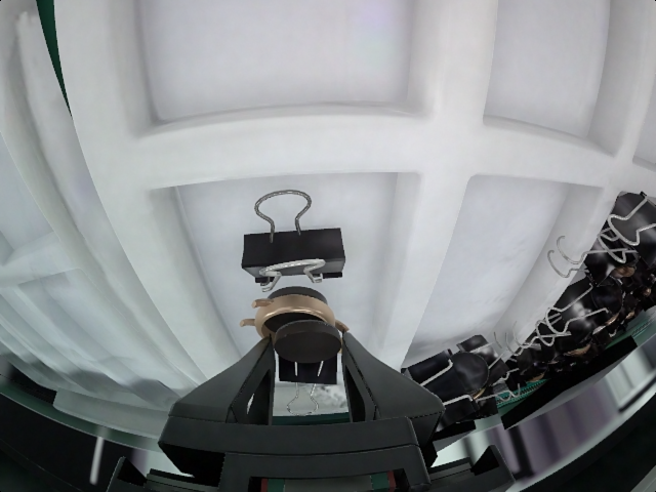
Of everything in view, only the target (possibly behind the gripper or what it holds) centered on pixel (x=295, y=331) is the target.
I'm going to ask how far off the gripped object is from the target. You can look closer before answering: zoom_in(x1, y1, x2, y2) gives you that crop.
zoom_in(210, 220, 380, 390)
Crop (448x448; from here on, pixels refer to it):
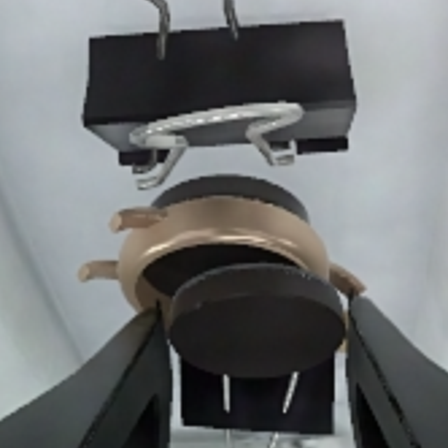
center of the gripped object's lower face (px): [256, 310]
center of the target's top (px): [223, 295]
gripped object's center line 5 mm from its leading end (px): [257, 331]
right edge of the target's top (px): [325, 293]
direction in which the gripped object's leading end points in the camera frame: [-0.07, -0.65, 0.76]
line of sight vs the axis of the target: 57.2 degrees
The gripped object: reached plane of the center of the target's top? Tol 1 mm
yes
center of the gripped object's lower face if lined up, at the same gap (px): [223, 297]
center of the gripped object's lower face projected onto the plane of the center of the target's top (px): [256, 308]
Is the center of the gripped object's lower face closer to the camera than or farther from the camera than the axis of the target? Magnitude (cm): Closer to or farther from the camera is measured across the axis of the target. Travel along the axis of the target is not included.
0.5 cm farther
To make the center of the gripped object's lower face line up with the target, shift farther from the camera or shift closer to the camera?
closer
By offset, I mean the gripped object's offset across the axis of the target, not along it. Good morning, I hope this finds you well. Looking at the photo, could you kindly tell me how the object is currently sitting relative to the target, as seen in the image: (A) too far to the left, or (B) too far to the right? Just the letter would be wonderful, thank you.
B
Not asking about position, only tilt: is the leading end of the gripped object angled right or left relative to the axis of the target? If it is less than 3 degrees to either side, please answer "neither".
neither
